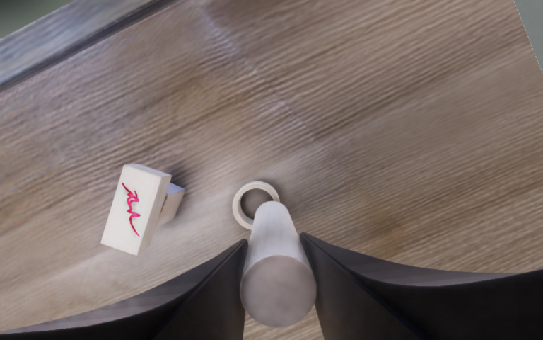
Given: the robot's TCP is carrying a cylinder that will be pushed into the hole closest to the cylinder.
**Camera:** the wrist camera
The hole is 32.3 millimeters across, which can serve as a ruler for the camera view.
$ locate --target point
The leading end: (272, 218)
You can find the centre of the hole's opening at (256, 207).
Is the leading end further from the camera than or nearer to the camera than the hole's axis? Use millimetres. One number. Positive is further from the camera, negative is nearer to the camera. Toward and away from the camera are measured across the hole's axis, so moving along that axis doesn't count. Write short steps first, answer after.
Leading end at (272, 218), hole at (256, 207)
Gap along the axis ≈ 4.0 mm
Pushed straight in, it lands at (272, 216)
Its miss has a component of 7.1 px further from the camera
Scale that way ≈ 1.13 px/mm
Offset = 7.1 / 1.13 = 6.3 mm
So: 6.3

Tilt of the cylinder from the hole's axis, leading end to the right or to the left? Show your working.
Leading end at (272, 218)
50 mm back along its center line: (274, 244)
If it were straight, that would be at (272, 244)
The difference has a component of 2.3 px to the right
At about 1.68 px/mm, that's 2.3 / 1.68 = 1.4 mm
Its back end leans asin(1.4 / 50) = 2° that way, so its leading end points to the left
So: left

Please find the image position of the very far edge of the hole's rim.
(253, 225)

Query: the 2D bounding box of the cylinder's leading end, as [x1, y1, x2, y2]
[254, 201, 289, 235]

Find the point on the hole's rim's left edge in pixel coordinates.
(237, 204)

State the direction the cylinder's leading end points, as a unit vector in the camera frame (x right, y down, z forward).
[-0.02, -0.06, 1.00]

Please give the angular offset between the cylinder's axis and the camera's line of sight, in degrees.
18

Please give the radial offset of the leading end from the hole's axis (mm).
16.5
